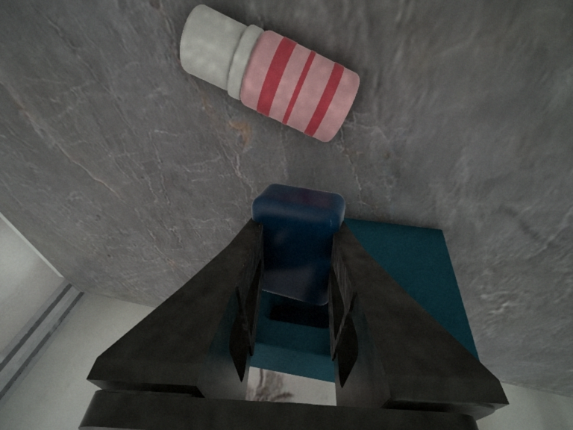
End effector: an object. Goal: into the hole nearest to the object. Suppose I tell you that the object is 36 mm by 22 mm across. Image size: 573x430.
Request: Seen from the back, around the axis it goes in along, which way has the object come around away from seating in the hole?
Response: Clockwise
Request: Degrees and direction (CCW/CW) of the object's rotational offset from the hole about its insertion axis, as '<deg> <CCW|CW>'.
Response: 9 CW
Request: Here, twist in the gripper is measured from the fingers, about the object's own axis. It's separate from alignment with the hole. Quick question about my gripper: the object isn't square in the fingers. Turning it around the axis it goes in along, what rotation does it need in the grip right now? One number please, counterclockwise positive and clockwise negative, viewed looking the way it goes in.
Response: 16°
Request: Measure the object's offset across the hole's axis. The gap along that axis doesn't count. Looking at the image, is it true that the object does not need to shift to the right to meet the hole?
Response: No
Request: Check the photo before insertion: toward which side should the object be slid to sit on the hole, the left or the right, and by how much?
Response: The right, 2.6 mm
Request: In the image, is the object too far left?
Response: Yes
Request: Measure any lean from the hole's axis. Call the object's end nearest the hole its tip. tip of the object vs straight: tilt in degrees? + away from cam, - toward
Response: -14°
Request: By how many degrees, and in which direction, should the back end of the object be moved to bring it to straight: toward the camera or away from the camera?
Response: 14°, toward the camera
